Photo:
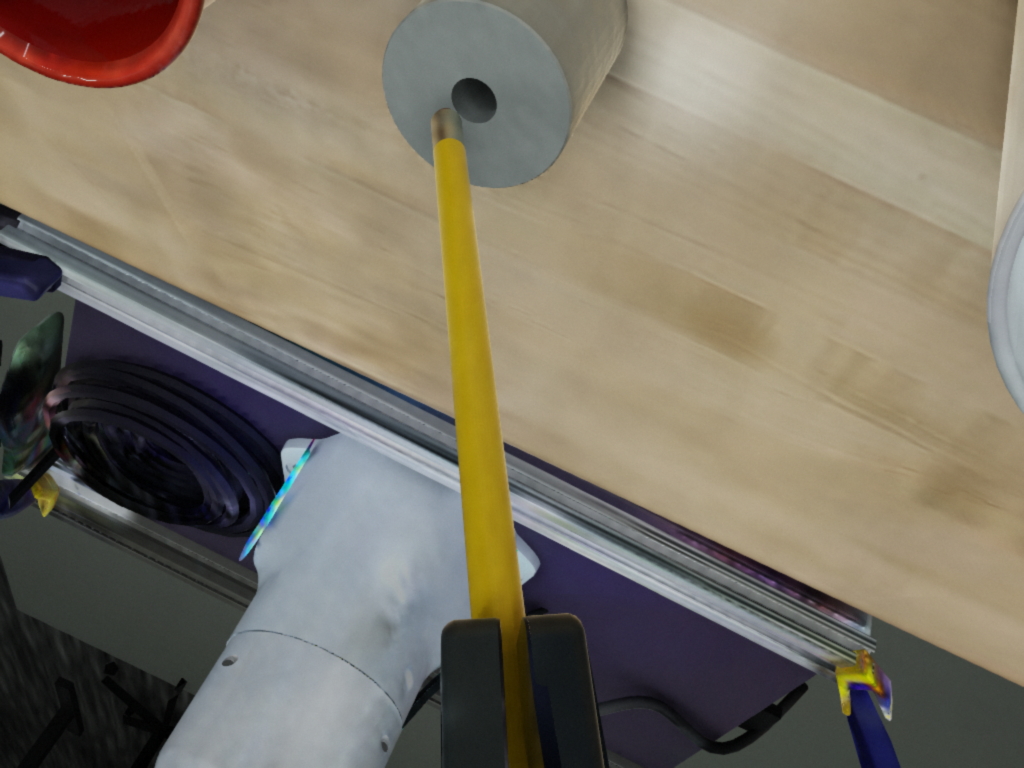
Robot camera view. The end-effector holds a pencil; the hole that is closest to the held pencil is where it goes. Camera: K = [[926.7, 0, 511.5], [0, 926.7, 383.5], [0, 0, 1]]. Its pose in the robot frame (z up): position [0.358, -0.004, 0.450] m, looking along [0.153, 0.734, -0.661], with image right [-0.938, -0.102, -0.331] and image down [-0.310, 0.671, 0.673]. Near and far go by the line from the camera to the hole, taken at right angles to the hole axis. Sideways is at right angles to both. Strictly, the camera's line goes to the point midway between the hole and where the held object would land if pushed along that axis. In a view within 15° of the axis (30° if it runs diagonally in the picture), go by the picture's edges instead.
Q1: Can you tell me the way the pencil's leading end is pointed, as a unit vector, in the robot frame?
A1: [0.42, 0.05, -0.90]
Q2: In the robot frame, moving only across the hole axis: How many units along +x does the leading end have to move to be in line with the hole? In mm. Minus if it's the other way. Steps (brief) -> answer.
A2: Move right ≈ 2.7 mm, along [-0.88, 0.48, 0.00]
Move farther from the camera ≈ 0.6 mm, along [0.48, 0.88, 0.00]
x: 2.7 × -0.88 + 0.6 × 0.48 = -2.1 mm
Final answer: -2.1
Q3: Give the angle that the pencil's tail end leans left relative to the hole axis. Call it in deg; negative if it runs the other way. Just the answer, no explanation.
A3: -20
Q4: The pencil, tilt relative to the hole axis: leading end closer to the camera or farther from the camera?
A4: farther
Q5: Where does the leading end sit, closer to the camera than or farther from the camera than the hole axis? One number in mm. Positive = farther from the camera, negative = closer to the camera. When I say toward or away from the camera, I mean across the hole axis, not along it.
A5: -0.6
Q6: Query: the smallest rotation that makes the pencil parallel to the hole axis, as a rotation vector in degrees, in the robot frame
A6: [-3, 25, 0]
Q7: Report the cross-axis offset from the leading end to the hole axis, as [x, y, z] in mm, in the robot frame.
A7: [-2.1, 1.8, 0.0]
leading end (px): (445, 118)
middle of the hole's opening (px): (473, 101)
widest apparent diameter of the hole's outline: 50 px
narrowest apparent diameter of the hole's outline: 40 px
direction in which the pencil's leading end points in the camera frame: [-0.10, -0.70, 0.70]
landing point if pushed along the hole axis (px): (466, 92)
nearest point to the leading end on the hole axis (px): (453, 127)
